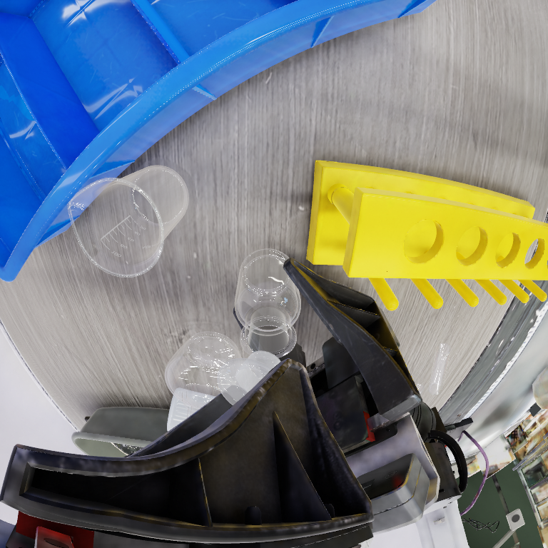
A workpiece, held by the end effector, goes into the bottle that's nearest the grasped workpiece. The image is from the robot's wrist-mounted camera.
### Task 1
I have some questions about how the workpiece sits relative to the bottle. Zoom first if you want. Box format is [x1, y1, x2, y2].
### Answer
[220, 310, 320, 410]
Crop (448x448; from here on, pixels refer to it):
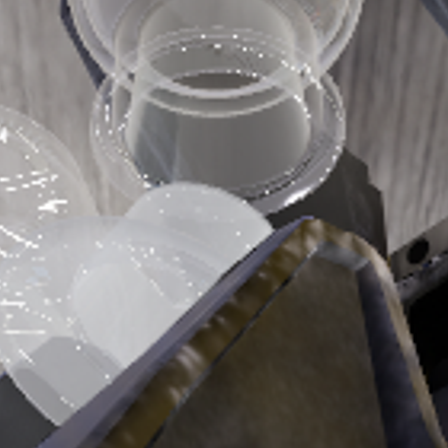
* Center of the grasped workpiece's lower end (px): (204, 251)
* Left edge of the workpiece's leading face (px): (125, 233)
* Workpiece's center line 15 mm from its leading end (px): (161, 326)
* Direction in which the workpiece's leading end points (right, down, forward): [0.31, -0.32, 0.89]
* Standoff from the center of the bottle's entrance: 12 mm
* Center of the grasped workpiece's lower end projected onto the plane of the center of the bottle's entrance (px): (204, 181)
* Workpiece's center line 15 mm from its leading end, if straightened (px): (205, 346)
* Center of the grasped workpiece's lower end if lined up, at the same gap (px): (218, 212)
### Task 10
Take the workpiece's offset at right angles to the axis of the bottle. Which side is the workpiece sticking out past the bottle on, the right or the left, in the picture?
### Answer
left
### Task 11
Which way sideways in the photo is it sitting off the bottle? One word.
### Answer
left
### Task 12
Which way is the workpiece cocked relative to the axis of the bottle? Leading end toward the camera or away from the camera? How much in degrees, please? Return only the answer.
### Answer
Away, 10.9°
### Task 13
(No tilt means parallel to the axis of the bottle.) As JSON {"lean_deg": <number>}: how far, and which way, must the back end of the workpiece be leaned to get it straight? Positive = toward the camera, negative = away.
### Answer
{"lean_deg": -10.9}
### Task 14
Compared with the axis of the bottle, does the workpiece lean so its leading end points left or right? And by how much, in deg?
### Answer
Right, 19.8°
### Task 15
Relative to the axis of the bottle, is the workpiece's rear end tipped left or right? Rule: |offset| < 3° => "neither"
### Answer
Left
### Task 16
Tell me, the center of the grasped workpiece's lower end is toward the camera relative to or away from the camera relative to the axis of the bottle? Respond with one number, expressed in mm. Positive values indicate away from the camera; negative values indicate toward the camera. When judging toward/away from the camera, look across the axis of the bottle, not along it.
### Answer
8
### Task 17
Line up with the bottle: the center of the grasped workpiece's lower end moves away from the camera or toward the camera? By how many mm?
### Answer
Toward, 8 mm
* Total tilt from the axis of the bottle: 22.5°
